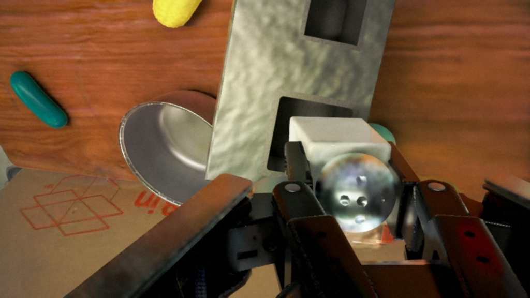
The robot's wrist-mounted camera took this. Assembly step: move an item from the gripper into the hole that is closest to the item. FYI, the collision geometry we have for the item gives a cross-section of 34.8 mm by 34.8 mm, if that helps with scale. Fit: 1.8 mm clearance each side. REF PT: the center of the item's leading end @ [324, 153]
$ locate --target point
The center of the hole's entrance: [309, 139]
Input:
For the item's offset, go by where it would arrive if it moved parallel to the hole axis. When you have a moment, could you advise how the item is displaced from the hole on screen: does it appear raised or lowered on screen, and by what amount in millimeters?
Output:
Lowered, 4 mm
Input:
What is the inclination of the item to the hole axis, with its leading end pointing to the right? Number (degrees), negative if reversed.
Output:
6
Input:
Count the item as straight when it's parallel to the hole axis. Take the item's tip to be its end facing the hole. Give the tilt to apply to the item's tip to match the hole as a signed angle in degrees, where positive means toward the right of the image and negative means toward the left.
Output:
-6°
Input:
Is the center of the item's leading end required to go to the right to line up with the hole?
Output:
no
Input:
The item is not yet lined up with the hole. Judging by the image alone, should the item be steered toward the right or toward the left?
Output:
Toward the left
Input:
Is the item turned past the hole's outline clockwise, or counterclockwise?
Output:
counterclockwise
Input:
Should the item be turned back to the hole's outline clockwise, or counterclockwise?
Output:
clockwise
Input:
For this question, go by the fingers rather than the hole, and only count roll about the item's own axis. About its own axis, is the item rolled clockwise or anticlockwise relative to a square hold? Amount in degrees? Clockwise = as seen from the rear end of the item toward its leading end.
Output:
clockwise, 2°
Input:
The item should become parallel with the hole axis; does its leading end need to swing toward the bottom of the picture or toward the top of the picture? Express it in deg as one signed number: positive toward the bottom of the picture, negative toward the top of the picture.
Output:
-3
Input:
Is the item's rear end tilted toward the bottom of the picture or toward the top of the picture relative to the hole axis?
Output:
up
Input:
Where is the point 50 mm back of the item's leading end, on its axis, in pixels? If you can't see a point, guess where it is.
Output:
[344, 178]
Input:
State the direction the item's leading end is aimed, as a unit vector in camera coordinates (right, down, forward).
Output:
[-0.01, -0.17, 0.98]
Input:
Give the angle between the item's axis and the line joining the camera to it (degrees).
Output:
13°
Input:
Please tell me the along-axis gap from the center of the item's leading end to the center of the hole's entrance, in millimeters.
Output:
16 mm
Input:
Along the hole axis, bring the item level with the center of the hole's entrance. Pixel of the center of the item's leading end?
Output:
[317, 146]
